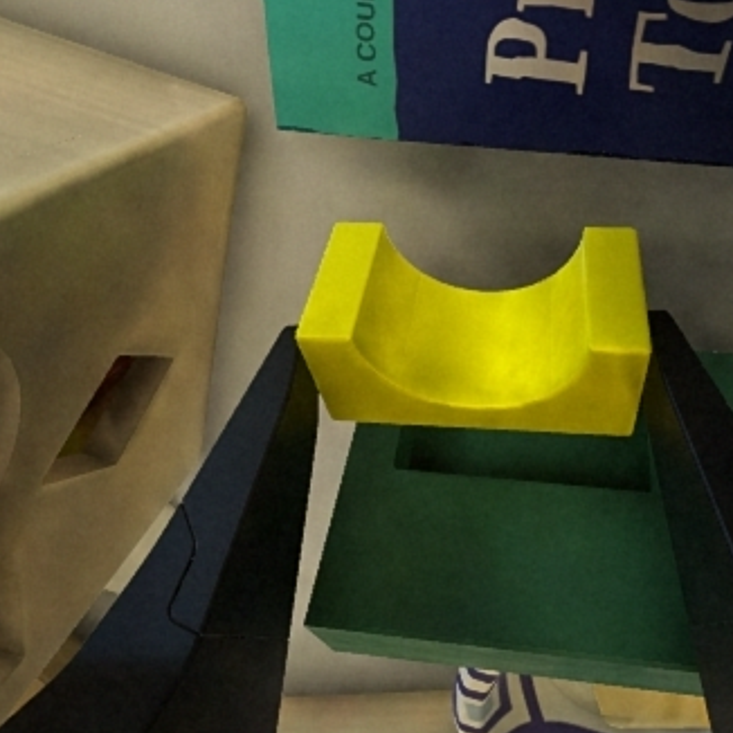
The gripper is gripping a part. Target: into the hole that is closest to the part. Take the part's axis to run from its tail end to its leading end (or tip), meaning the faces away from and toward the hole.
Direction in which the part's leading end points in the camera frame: [0.05, 0.69, 0.72]

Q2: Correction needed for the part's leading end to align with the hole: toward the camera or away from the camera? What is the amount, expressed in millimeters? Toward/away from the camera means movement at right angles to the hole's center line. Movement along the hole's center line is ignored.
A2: Away, 0.8 mm

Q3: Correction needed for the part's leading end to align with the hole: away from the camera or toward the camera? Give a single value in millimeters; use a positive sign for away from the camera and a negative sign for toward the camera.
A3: +0.8
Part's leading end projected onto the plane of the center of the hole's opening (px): [489, 421]
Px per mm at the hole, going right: 4.1
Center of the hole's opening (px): [529, 417]

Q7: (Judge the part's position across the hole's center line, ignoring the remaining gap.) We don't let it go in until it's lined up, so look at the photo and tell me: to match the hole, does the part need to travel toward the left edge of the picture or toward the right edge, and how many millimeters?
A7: Toward the right edge, 9.9 mm

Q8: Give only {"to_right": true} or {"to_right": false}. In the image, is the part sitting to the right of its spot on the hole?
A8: {"to_right": false}

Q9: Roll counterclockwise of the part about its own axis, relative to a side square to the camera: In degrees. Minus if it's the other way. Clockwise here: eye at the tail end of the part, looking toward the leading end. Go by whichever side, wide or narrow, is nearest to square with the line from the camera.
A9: -9
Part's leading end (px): [484, 368]

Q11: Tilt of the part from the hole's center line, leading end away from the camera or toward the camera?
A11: Toward

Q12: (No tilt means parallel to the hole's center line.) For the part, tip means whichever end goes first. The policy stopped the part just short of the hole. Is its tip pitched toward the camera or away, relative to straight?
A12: Its tip is pitched toward the camera.

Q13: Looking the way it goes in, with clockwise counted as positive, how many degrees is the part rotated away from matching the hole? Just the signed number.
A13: -2

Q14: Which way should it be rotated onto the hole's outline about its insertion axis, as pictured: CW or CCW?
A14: CW
